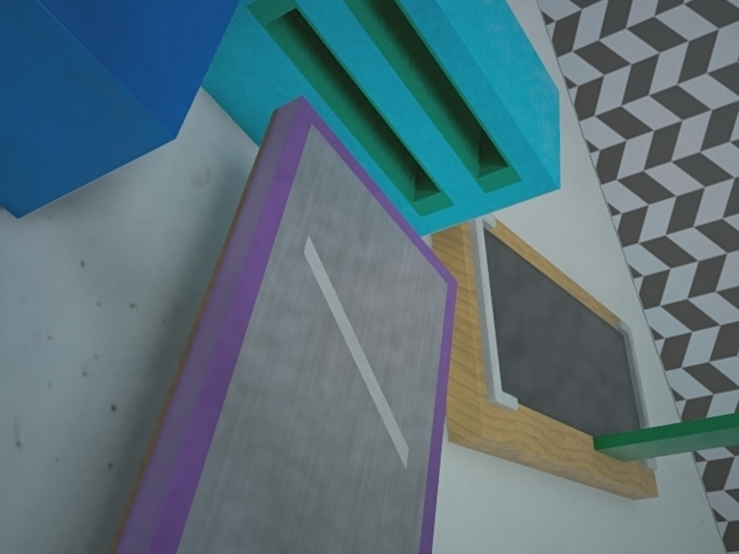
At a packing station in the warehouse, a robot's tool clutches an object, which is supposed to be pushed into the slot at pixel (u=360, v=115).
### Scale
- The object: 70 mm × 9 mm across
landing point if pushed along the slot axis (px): (389, 121)

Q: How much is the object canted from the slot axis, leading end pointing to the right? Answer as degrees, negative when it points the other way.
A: 0.6
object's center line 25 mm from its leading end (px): (358, 274)
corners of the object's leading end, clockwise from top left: (272, 110), (302, 94), (458, 281), (430, 291)

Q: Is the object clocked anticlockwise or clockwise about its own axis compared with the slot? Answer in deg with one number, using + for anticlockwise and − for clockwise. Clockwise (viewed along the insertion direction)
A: 0.8
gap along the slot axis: 32 mm
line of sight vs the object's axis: 43.1 deg
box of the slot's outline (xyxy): [265, 7, 441, 202]
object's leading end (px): (373, 202)
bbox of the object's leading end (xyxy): [272, 94, 458, 291]
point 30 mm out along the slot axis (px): (343, 190)

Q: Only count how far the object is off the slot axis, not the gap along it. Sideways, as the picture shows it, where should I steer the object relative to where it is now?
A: Further left

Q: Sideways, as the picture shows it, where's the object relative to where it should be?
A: Too far right

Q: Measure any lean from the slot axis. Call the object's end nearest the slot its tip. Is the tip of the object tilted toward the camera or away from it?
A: away

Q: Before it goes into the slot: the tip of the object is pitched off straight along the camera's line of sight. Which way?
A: Away from the lens
